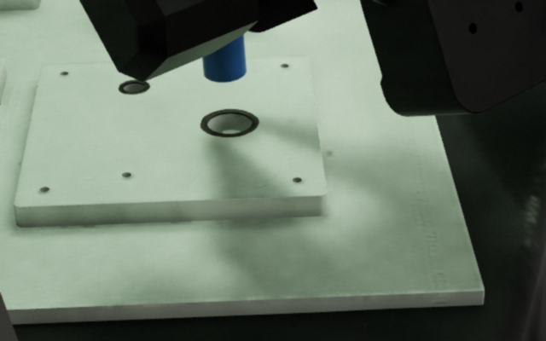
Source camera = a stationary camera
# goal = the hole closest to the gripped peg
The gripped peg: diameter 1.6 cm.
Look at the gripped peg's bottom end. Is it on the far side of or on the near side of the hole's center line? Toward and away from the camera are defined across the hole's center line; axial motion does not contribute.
Near side
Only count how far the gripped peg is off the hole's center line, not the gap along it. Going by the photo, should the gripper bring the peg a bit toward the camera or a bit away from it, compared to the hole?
A bit away from the camera, 4.3 mm.
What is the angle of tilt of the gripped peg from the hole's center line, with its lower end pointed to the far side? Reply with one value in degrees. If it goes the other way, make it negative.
-1
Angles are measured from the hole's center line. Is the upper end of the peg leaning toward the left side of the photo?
Yes
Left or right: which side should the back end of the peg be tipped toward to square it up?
Right
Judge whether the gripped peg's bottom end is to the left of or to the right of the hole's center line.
Left
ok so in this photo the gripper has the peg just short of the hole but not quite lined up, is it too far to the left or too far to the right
too far to the left
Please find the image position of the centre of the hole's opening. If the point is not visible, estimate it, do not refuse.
[229, 122]
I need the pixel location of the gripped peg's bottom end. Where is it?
[225, 73]
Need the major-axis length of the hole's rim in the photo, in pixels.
45 px
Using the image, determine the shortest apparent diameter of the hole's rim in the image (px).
22 px
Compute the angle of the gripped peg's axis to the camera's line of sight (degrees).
64°
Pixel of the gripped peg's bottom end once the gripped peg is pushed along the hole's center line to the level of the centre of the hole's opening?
[227, 128]
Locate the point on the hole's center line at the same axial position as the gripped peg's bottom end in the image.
[227, 68]
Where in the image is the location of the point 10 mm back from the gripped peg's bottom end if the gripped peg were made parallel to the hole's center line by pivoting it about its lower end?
[224, 49]
